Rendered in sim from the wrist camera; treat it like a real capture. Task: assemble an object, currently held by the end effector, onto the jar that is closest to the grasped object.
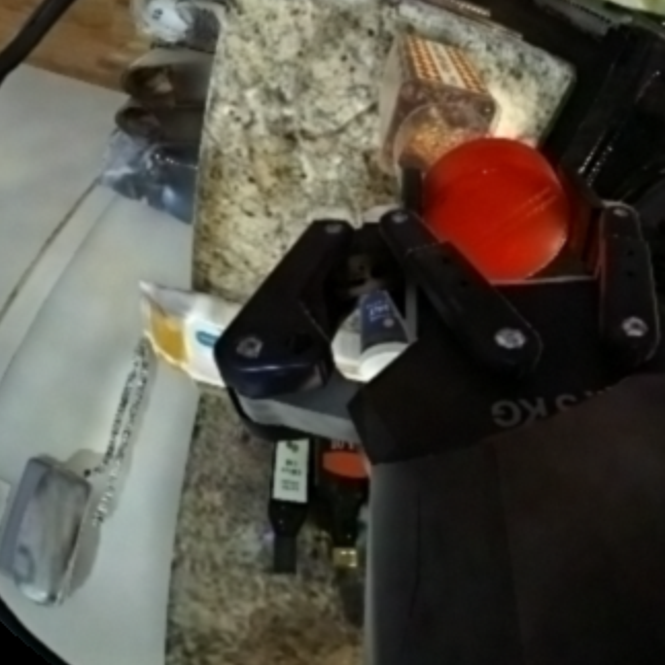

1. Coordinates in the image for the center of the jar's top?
[449, 170]
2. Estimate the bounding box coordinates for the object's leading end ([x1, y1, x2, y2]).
[417, 136, 556, 255]
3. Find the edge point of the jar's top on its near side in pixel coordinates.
[433, 125]
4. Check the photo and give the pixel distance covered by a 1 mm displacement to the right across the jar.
2.1
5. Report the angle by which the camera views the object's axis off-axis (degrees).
34 deg
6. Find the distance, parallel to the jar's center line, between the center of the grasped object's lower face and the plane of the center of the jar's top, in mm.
37 mm
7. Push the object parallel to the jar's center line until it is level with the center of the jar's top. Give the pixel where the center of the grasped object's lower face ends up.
[470, 155]
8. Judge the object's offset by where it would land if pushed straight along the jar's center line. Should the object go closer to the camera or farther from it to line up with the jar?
Farther
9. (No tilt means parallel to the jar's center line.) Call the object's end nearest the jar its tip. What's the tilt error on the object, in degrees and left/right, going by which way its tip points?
3° right
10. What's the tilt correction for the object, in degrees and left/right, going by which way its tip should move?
3° left
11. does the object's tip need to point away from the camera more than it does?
no
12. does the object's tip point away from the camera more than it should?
yes
